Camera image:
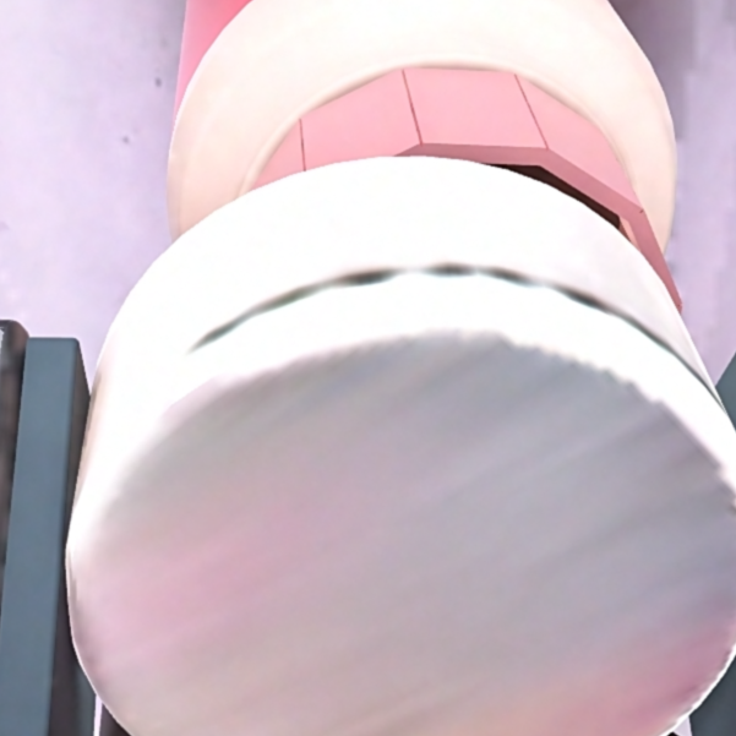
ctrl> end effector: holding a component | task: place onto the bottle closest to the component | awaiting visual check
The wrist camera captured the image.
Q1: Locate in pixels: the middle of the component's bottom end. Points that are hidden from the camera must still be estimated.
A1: (391, 420)

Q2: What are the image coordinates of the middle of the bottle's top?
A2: (458, 349)

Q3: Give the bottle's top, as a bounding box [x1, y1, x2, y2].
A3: [237, 143, 677, 521]

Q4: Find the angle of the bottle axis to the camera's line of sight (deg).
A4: 33

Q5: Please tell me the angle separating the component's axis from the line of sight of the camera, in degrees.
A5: 37

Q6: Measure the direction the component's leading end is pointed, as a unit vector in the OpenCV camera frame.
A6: [-0.05, -0.57, 0.82]

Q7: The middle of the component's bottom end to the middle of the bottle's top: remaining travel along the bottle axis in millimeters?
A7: 13.4 mm

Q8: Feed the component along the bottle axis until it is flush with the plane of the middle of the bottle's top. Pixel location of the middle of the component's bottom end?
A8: (376, 321)

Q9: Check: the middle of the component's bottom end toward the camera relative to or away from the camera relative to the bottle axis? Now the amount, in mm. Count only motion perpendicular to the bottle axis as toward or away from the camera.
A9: 3.9 mm toward

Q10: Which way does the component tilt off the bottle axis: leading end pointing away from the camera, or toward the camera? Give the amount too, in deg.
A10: 1° toward

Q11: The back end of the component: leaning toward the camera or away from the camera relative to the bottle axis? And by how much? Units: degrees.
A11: 1° away
